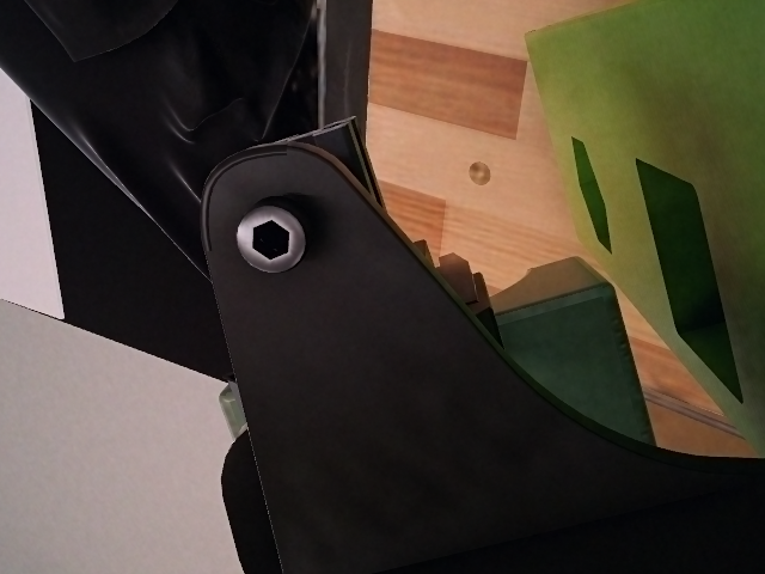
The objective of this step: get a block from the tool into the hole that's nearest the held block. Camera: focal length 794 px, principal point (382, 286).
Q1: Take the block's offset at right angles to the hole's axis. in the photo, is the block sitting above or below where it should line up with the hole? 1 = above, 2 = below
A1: 2
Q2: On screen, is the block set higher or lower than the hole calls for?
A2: lower
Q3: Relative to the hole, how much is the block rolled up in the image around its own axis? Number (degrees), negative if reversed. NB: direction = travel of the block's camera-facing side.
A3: 5
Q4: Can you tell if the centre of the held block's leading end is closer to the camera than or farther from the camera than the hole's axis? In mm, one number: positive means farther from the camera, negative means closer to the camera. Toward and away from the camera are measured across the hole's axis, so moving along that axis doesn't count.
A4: -1.3
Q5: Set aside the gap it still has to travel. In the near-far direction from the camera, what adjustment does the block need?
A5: Move it farther from the camera.
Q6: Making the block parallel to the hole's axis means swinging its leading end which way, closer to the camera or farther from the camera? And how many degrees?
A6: 0°
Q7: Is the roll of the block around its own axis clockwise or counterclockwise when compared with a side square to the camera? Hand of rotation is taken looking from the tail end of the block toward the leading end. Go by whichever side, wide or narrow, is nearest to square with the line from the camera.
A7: clockwise
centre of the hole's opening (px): (684, 270)
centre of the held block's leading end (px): (620, 352)
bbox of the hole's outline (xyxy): [634, 157, 745, 407]
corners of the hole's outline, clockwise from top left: (634, 157), (695, 185), (745, 407), (676, 332)
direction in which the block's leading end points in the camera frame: [0.95, -0.28, -0.14]
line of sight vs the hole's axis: 78°
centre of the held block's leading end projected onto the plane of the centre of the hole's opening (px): (705, 328)
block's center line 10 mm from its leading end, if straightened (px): (560, 368)
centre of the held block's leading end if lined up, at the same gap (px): (601, 294)
